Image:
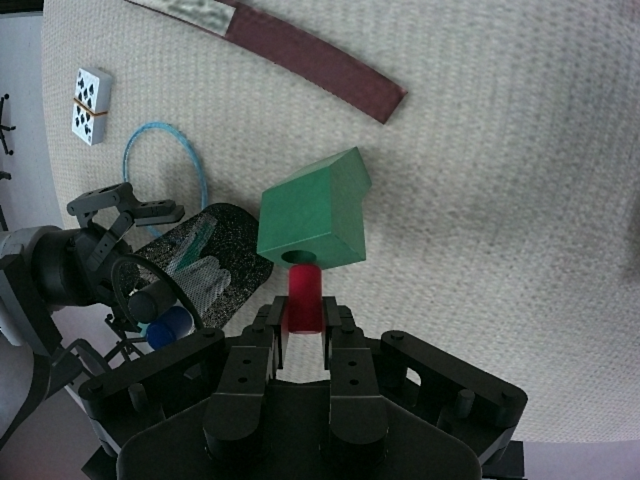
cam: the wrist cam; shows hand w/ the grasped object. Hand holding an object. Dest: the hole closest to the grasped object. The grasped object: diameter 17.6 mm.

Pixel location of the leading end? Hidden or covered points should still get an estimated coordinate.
(305, 268)
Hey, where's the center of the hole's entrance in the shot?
(298, 257)
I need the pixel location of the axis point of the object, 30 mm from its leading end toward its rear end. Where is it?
(305, 323)
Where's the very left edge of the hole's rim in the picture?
(281, 257)
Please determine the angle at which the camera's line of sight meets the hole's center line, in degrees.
67.3°
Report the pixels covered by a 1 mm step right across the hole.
1.9
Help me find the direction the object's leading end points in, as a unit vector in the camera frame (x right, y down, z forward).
[-0.02, -0.91, 0.42]
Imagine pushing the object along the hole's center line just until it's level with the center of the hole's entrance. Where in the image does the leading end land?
(305, 263)
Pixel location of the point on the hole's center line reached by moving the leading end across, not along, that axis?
(298, 262)
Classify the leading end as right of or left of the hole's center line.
right
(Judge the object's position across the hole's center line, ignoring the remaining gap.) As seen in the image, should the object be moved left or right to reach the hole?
Left
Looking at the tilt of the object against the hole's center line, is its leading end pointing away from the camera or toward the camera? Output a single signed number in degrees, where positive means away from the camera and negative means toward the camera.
-1.1
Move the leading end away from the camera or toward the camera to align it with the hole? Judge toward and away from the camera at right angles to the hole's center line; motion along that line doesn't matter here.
toward
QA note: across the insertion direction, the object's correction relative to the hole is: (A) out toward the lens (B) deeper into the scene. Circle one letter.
A
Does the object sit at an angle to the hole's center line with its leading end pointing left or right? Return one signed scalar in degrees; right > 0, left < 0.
-0.5
